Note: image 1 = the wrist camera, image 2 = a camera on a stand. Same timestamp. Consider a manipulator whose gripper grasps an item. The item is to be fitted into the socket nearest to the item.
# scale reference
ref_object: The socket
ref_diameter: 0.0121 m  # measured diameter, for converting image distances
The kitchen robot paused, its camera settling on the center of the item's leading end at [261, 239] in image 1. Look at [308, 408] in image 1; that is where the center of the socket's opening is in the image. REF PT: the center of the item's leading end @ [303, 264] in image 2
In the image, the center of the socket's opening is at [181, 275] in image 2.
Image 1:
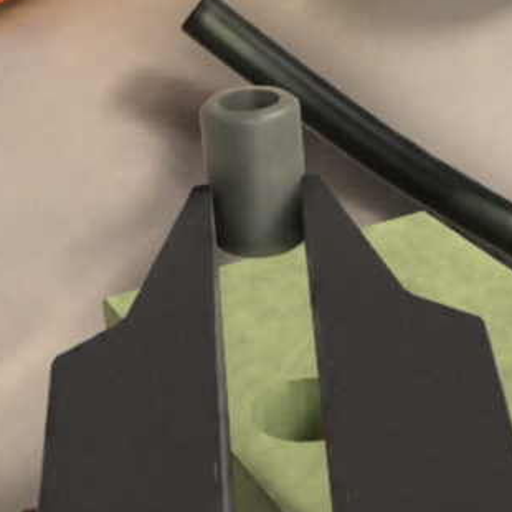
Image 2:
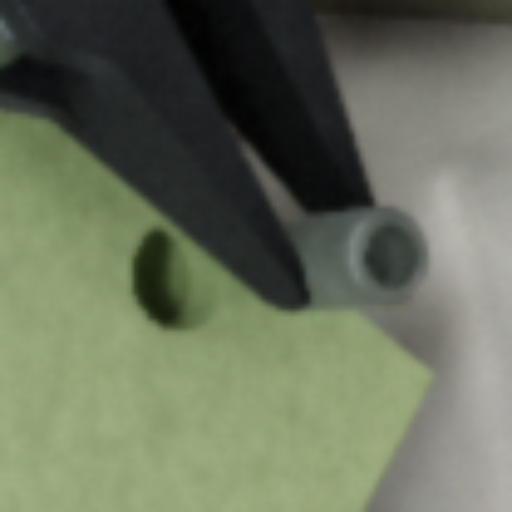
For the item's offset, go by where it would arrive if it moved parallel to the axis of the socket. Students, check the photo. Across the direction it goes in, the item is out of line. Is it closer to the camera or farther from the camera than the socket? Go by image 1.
Farther

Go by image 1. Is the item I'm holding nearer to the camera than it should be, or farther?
It's farther than it should be.

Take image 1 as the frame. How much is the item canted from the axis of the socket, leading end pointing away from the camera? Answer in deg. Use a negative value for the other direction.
-1

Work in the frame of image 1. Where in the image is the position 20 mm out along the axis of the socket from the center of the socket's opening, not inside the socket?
[295, 232]

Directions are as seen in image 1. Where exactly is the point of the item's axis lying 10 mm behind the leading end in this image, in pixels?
[252, 146]

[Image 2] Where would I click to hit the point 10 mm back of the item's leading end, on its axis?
[362, 259]

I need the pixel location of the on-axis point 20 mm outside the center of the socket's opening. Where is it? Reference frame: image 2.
[278, 266]

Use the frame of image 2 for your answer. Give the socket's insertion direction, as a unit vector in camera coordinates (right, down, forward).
[-0.46, 0.00, 0.89]

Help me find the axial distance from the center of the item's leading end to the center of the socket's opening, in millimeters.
18.7 mm

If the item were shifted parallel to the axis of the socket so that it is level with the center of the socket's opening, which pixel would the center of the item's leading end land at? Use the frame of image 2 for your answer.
[210, 272]

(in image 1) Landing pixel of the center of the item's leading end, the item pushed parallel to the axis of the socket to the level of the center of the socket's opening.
[274, 402]

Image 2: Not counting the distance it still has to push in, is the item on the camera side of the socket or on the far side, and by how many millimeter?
On the far side, 3.8 mm.
